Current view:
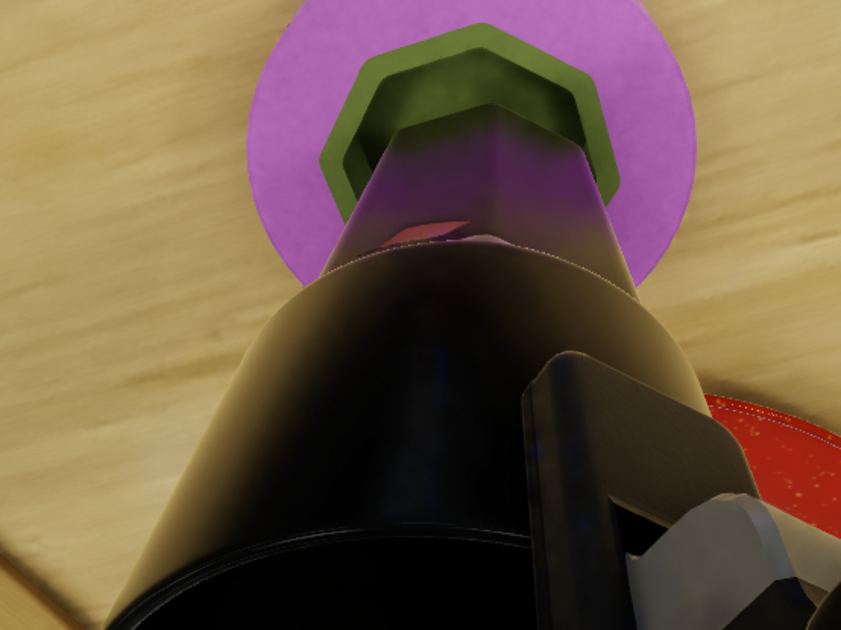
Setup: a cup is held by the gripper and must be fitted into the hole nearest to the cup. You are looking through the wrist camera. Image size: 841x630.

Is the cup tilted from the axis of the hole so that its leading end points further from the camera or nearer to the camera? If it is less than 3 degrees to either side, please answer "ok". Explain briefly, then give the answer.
If it were straight, the cup would be seen about 27° from end-on
It's seen about 27° from end-on
Its back end leans 27 - 27 = 0°
=> ok
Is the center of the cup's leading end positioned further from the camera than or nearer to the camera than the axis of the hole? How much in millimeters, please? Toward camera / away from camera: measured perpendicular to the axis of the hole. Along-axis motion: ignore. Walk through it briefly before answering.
Leading end at (480, 218), hole at (469, 172)
Gap along the axis ≈ 15.7 mm
Pushed straight in, it lands at (480, 187)
Its miss has a component of 15.5 px further from the camera
Scale that way ≈ 3.95 px/mm
Offset = 15.5 / 3.95 = 3.9 mm
=> 3.9 mm further
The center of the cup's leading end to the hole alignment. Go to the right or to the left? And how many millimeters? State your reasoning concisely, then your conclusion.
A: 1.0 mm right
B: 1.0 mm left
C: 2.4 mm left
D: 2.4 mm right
Leading end at (480, 218), hole at (469, 172)
Gap along the axis ≈ 15.7 mm
Pushed straight in, it lands at (480, 187)
Its miss has a component of 10.5 px to the right
Scale that way ≈ 4.34 px/mm
Offset = 10.5 / 4.34 = 2.4 mm
=> C
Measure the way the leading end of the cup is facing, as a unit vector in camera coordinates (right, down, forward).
[0.07, -0.49, 0.87]
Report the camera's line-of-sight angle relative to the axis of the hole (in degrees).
24
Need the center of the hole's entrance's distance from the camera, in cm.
22.0 cm
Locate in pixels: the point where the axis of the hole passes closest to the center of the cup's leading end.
(469, 202)
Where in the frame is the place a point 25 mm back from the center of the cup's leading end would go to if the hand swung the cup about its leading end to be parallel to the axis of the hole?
(481, 277)
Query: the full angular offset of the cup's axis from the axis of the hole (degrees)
2
